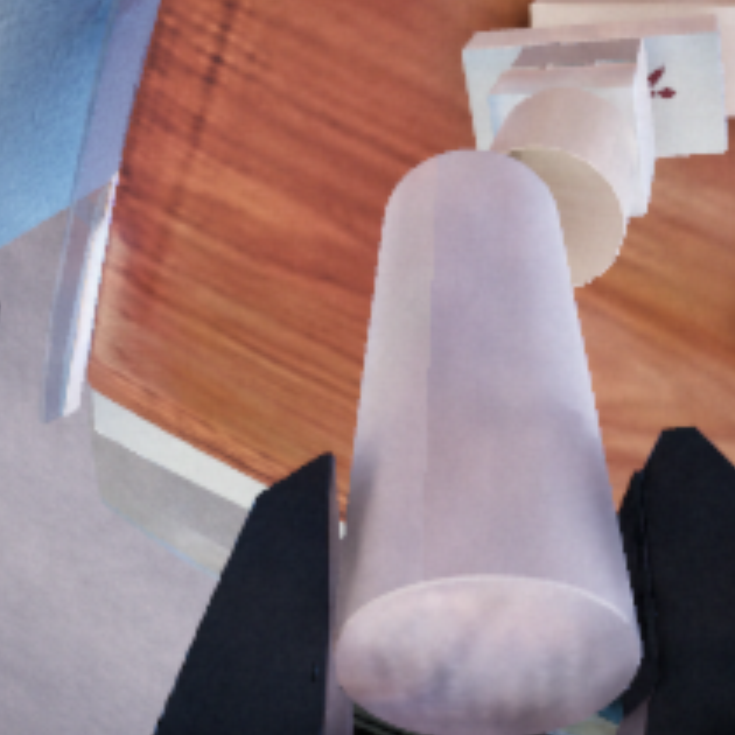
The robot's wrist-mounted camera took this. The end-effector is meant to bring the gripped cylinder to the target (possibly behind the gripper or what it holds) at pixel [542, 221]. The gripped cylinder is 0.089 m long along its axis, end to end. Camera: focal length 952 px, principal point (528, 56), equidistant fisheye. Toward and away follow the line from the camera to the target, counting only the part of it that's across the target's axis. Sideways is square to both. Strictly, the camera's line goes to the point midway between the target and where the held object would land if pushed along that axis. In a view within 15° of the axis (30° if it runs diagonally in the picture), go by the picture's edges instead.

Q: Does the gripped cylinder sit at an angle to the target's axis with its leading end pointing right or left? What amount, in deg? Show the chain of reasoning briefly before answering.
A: Leading end at (471, 226)
50 mm back along its center line: (477, 419)
If it were straight, that would be at (379, 410)
The difference has a component of 93.0 px right
At about 7.91 px/mm, that's 93.0 / 7.91 = 11.8 mm
Its back end leans asin(11.8 / 50) = 14° that way, so its leading end points left
=> left, 14°
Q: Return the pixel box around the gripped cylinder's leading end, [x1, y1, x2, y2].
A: [384, 148, 558, 298]
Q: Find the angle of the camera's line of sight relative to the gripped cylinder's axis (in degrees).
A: 30°
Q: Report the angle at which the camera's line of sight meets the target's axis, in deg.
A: 30°
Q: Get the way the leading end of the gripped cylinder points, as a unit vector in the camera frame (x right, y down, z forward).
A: [-0.07, -0.33, 0.94]
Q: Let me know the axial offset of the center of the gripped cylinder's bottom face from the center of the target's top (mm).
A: 9.0 mm
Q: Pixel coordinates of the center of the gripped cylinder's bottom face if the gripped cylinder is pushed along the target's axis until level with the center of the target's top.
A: (483, 202)
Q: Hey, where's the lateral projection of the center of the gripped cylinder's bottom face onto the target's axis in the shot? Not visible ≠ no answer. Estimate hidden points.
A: (533, 246)
